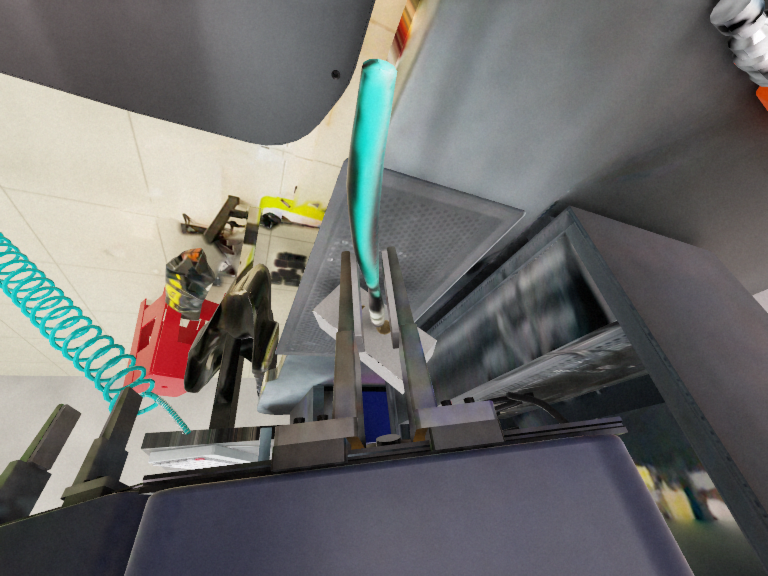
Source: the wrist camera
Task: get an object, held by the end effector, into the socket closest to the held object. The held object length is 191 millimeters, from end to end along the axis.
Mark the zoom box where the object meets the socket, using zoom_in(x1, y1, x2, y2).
zoom_in(330, 260, 430, 360)
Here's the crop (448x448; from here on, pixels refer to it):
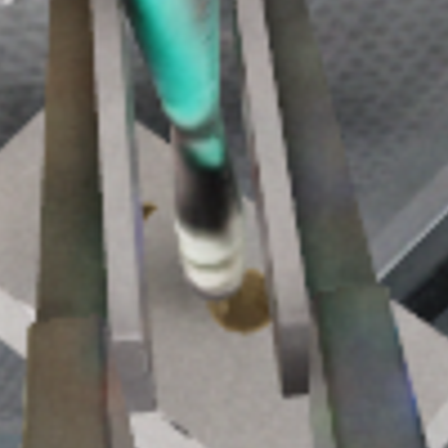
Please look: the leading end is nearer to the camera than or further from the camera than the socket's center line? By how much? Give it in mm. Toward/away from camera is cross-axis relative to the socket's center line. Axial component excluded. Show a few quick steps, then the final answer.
Leading end at [214, 273], socket at [243, 300]
Gap along the axis ≈ 7.5 mm
Pushed straight in, it lands at [216, 291]
Its miss has a component of 10.8 px further from the camera
Scale that way ≈ 4.87 px/mm
Offset = 10.8 / 4.87 = 2.2 mm
=> 2.2 mm further
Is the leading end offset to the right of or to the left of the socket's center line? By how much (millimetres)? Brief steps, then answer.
Leading end at [214, 273], socket at [243, 300]
Gap along the axis ≈ 7.5 mm
Pushed straight in, it lands at [216, 291]
Its miss has a component of 27.0 px to the left
Scale that way ≈ 5.36 px/mm
Offset = 27.0 / 5.36 = 5.0 mm
=> 5.0 mm left
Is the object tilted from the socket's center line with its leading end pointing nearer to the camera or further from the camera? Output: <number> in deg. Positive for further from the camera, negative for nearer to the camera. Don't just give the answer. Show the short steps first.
Leading end at [214, 273]
50 mm back along its center line: [211, 165]
If it were straight, that would be at [201, 125]
The difference has a component of 38.5 px nearer to the camera
At about 5.64 px/mm, that's 38.5 / 5.64 = 6.8 mm
Its rear end leans asin(6.8 / 50) = 8° that way, so its leading end points further from the camera
=> +8
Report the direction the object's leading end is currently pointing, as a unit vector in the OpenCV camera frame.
[-0.01, 0.42, 0.91]
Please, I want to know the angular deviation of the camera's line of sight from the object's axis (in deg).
19
